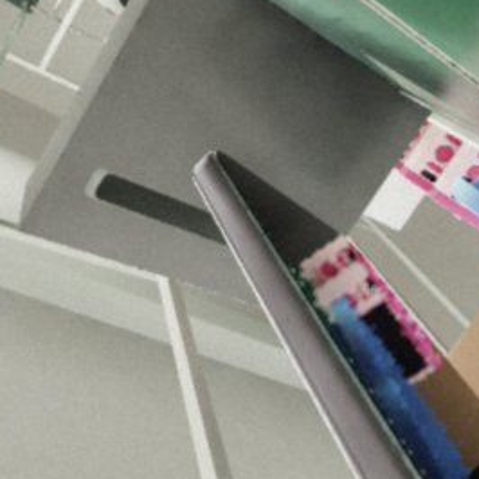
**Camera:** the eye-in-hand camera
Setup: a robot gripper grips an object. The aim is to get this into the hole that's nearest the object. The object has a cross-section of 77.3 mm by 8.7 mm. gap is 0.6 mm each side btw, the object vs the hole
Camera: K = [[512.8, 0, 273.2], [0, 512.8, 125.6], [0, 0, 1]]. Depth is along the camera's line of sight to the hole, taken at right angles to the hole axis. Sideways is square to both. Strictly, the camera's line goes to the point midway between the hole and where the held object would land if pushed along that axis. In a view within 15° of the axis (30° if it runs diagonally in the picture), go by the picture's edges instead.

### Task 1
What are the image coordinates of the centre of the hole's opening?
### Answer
x=201, y=222

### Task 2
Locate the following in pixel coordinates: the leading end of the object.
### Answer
x=278, y=206

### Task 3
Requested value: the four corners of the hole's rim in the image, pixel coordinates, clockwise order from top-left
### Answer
x=106, y=171, x=291, y=244, x=278, y=264, x=92, y=196

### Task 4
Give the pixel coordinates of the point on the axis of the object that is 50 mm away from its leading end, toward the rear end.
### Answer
x=373, y=339

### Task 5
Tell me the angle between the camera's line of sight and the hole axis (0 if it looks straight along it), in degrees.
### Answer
34 degrees

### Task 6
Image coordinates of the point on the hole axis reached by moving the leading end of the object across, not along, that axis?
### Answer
x=222, y=275

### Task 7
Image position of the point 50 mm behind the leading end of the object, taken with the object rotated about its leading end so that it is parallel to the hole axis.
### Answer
x=357, y=319

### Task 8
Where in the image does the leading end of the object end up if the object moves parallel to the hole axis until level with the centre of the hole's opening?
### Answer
x=248, y=163

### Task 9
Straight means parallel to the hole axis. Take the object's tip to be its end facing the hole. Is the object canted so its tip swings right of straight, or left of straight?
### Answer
Left

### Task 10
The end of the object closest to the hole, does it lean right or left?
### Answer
It leans left.

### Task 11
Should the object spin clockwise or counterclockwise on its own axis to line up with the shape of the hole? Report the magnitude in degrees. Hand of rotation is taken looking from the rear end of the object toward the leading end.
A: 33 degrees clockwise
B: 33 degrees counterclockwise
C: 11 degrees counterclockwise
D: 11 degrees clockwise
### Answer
C

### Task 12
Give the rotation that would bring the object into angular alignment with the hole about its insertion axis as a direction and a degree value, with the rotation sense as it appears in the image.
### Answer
anticlockwise 11 deg

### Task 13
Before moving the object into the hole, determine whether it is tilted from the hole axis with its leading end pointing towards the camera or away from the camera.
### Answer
Towards

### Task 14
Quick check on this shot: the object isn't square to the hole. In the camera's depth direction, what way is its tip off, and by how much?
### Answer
Toward the camera, 12°

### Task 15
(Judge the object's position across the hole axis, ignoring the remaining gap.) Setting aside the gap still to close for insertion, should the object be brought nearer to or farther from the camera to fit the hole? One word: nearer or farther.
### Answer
farther

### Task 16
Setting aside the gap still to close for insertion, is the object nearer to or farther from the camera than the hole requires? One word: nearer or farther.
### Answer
nearer

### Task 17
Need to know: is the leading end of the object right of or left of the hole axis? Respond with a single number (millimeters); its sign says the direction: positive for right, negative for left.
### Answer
+24.9

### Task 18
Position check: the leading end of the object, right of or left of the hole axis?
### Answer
Right
